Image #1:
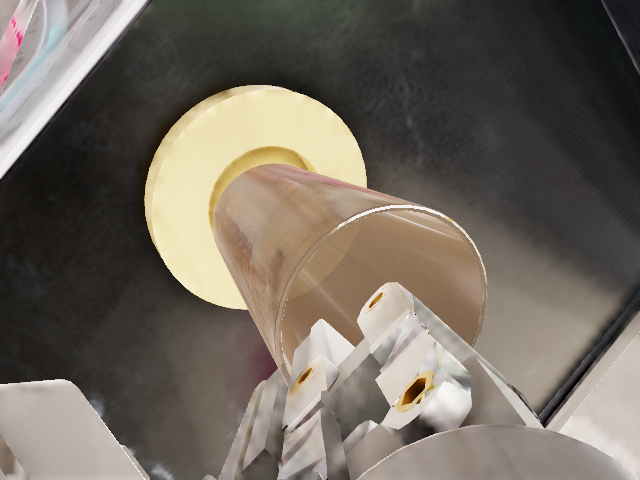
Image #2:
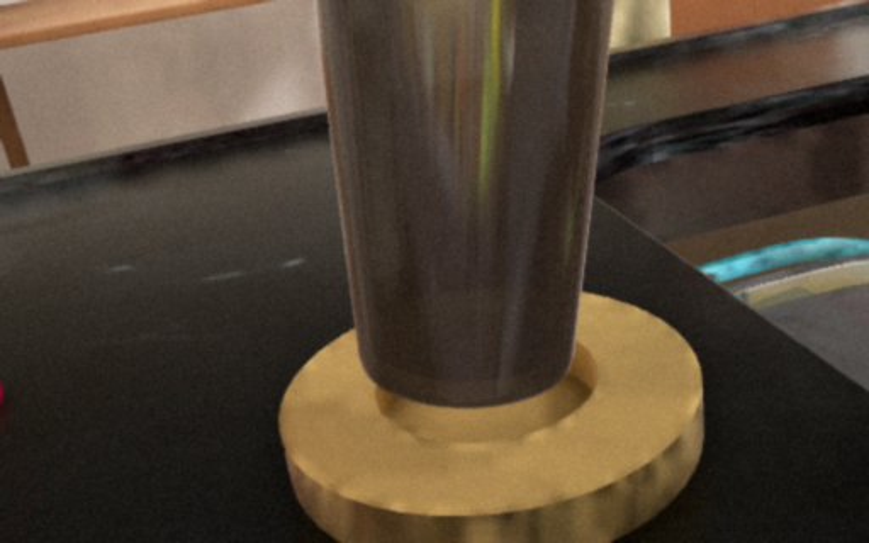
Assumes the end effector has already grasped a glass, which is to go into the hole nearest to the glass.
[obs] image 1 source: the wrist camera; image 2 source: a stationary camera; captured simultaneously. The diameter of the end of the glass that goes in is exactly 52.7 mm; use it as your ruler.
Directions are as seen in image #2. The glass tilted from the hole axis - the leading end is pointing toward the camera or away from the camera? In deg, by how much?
Toward, 1°
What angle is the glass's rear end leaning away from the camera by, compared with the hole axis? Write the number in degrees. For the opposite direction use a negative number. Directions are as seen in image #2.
1
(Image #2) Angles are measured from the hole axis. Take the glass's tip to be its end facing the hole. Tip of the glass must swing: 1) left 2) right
2
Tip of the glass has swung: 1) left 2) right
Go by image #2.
1
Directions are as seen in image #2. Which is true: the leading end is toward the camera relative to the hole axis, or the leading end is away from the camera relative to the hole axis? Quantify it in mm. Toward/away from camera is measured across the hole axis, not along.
Away, 3.5 mm
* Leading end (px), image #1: (270, 221)
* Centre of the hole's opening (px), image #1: (268, 206)
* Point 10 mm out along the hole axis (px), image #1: (276, 213)
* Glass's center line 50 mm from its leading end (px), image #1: (310, 254)
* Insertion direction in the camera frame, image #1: [-0.44, -0.35, 0.83]
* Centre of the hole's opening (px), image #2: (485, 377)
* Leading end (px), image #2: (465, 357)
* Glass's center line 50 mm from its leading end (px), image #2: (464, 158)
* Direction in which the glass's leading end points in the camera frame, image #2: [0.02, 0.92, 0.39]
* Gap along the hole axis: 4.1 mm
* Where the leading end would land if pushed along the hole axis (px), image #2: (467, 372)
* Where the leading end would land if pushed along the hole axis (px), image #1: (266, 218)
